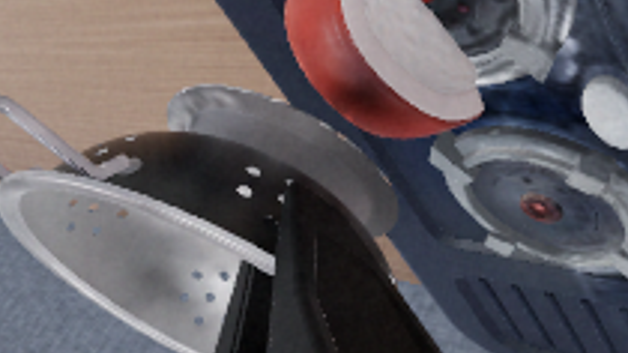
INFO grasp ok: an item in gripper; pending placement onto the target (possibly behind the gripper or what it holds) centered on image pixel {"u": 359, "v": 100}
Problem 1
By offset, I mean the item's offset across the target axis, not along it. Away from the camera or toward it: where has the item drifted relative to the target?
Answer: Away from it

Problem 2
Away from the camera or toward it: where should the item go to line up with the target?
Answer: Toward it

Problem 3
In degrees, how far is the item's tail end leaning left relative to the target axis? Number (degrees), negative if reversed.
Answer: -4

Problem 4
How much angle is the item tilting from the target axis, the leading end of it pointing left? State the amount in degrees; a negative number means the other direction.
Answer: 4
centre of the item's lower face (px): [280, 166]
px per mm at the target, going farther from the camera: 2.0
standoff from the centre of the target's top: 25 mm
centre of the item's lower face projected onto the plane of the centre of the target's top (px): [329, 87]
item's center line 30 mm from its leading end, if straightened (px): [212, 274]
